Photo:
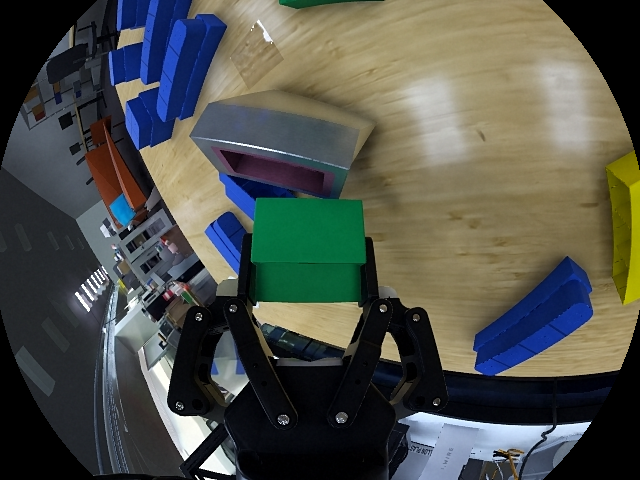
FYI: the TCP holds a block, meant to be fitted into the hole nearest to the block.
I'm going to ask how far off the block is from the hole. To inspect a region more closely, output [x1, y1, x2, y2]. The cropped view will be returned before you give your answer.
[150, 30, 480, 360]
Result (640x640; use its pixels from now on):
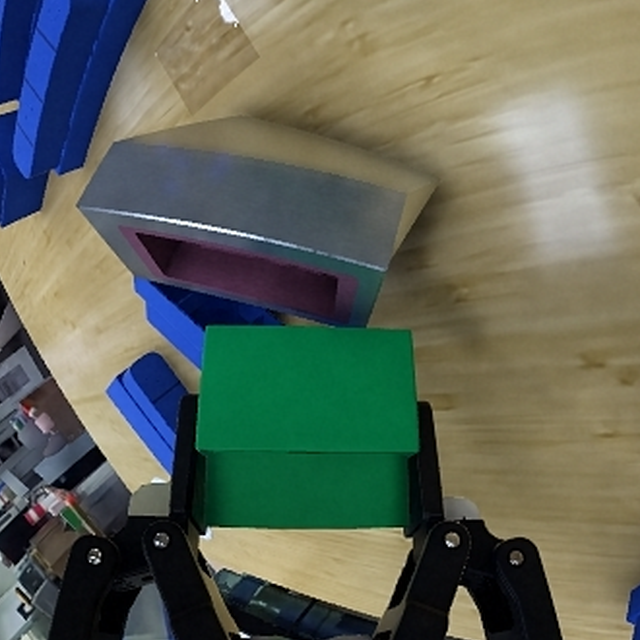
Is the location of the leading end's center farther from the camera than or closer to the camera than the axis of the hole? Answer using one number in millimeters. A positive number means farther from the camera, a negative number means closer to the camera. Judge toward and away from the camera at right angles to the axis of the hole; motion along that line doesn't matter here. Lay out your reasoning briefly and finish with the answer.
Leading end at [307, 346], hole at [237, 274]
Gap along the axis ≈ 12.7 mm
Pushed straight in, it lands at [318, 312]
Its miss has a component of 10.2 px farther from the camera
Scale that way ≈ 1.12 px/mm
Offset = 10.2 / 1.12 = 9.1 mm
=> 9.1
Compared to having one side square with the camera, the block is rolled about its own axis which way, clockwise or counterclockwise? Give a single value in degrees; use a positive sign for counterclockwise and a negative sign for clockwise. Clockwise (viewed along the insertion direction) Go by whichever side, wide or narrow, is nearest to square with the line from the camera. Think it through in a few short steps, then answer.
Across its leading end, its midline runs from [213, 345] to [400, 349]
Square to the camera, that would run from [213, 346] to [401, 348]
So it's rolled about 2° clockwise
=> -2
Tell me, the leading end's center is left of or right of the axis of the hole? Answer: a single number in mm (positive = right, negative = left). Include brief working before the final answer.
Leading end at [307, 346], hole at [237, 274]
Gap along the axis ≈ 12.7 mm
Pushed straight in, it lands at [318, 312]
Its miss has a component of 88.6 px right
Scale that way ≈ 3.07 px/mm
Offset = 88.6 / 3.07 = 28.9 mm
=> 28.9
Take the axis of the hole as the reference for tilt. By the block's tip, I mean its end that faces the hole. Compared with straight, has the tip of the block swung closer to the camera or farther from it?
farther
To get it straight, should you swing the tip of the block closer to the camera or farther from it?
closer
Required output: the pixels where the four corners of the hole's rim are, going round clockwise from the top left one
[133, 231], [338, 277], [333, 318], [164, 276]
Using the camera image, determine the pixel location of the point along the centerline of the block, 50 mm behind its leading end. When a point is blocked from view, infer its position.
[306, 500]
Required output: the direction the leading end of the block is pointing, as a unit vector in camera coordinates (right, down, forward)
[-0.01, -0.96, 0.27]
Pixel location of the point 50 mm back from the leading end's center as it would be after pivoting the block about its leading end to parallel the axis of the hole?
[263, 494]
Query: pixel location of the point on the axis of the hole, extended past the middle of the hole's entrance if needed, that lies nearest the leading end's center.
[224, 310]
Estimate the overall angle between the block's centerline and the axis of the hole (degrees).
17°
